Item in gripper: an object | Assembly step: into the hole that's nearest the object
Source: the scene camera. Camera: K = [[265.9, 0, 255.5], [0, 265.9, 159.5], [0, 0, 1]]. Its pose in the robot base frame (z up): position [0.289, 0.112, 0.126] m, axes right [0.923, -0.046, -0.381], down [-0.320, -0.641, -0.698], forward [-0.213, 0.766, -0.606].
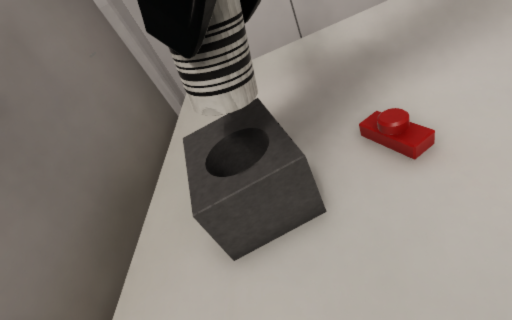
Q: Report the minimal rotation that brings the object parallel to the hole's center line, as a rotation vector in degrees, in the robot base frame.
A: [0, -12, 0]
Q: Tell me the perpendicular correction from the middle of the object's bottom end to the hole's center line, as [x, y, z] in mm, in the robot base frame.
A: [-6.5, -7.3, 0.0]
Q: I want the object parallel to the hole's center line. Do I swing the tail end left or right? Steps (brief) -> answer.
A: Leading end at (224, 97)
20 mm back along its center line: (213, 58)
If it were straight, that would be at (204, 61)
The difference has a component of 8.5 px right
At about 2.19 px/mm, that's 8.5 / 2.19 = 3.9 mm
Its tail end leans asin(3.9 / 20) = 11° that way, so its leading end points left
Answer: left
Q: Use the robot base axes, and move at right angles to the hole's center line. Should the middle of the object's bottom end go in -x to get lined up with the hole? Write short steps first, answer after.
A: Move right ≈ -8.3 mm, along [0.96, 0.29, 0.00]
Move away from the camera ≈ -5.1 mm, along [-0.29, 0.96, 0.00]
x: -8.3 × 0.96 + -5.1 × -0.29 = -6.5 mm
Answer: yes
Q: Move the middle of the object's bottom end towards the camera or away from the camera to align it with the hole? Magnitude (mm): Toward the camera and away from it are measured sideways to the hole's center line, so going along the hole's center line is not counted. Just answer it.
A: 5.1 mm towards
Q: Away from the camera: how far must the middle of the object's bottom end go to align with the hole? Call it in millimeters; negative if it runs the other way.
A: -5.1
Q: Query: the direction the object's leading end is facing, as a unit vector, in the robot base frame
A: [-0.20, 0.00, -0.98]
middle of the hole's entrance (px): (236, 150)
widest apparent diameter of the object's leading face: 68 px
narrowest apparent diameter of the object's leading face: 30 px
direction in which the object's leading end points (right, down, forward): [0.19, 0.75, 0.63]
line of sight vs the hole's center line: 57°
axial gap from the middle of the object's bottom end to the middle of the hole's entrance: 27.7 mm
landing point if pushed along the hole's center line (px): (246, 138)
